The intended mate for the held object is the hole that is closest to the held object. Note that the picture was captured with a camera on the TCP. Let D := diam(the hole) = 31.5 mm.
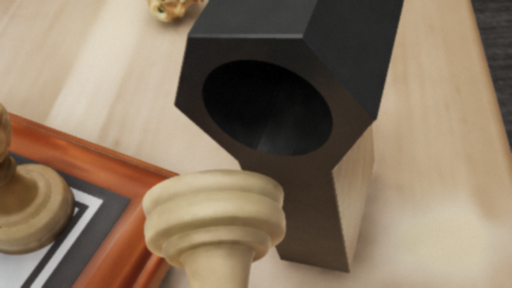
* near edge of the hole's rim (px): (285, 68)
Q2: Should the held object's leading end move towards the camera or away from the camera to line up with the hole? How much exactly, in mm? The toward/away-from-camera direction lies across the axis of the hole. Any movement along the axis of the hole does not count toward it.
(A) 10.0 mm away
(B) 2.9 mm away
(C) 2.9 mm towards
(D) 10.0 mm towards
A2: C
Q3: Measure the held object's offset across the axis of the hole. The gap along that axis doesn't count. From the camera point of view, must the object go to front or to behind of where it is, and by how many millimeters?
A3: To front, 2.9 mm
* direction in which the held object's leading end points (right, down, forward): [-0.11, -0.86, 0.49]
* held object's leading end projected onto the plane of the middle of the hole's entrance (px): (251, 115)
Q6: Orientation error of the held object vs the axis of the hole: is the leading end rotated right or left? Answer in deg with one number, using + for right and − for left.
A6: -25
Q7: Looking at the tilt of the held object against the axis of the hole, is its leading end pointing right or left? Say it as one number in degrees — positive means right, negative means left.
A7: -25
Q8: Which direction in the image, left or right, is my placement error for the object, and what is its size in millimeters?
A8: Left, 2.8 mm
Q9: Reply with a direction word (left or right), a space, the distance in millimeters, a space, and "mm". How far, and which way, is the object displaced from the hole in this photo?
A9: left 2.8 mm
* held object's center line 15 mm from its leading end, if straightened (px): (185, 264)
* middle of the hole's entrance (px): (265, 112)
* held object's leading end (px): (214, 199)
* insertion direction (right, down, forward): [0.31, -0.76, 0.57]
